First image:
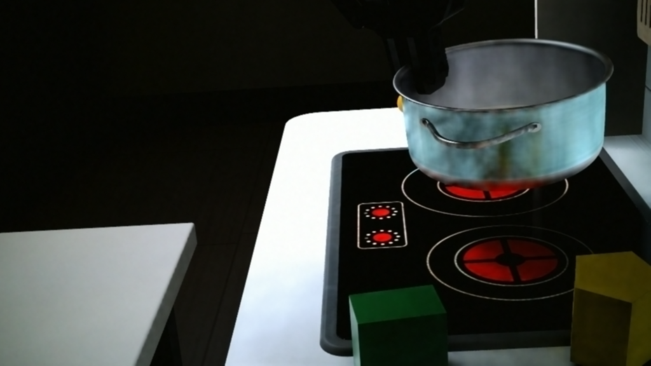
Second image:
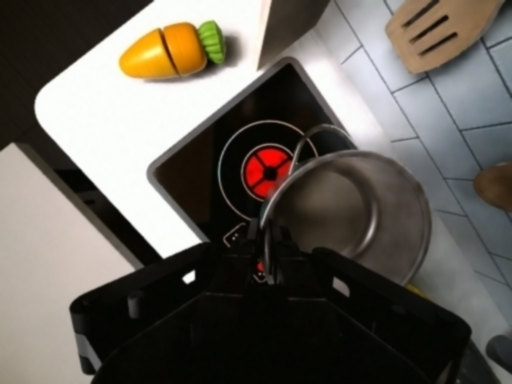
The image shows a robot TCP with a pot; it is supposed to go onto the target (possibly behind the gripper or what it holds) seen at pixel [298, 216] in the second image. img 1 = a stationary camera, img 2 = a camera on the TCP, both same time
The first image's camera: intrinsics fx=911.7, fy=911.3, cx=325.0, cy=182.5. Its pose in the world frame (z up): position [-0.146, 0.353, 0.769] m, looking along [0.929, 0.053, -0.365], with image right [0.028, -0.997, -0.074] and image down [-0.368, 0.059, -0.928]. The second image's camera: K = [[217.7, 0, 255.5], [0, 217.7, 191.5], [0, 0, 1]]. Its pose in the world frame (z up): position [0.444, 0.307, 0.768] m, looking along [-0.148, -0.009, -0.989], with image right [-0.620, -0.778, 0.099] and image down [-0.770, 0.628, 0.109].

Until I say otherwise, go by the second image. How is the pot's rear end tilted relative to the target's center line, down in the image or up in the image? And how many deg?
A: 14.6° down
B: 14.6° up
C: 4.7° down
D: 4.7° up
C
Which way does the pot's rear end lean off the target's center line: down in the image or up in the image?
down
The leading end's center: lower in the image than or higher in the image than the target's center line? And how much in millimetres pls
7.1 mm higher
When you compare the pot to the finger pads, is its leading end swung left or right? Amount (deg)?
7.7° left
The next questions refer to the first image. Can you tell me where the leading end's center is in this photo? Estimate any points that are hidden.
[504, 156]
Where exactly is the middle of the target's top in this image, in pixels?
[488, 218]
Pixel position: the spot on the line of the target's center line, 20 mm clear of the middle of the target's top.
[487, 187]
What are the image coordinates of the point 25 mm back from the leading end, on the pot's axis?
[502, 116]
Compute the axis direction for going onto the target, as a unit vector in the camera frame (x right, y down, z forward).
[0.07, 0.93, 0.37]
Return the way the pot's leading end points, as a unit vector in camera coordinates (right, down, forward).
[0.13, 0.90, 0.42]
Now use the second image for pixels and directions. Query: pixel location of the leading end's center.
[318, 217]
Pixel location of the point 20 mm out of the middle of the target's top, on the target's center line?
[304, 220]
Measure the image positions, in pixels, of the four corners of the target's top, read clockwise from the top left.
[149, 173], [290, 60], [423, 252], [305, 349]
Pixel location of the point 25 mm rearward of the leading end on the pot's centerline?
[330, 227]
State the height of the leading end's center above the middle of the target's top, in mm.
38.8
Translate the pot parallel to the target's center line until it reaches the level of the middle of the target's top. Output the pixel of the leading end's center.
[305, 209]
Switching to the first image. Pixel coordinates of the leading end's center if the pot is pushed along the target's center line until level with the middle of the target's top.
[505, 216]
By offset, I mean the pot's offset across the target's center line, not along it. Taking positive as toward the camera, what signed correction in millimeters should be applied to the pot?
+2.4 mm
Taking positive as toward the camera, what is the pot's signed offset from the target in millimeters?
-2.4 mm
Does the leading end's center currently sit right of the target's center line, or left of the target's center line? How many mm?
10.1 mm right
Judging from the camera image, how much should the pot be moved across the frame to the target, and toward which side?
10.1 mm toward the left
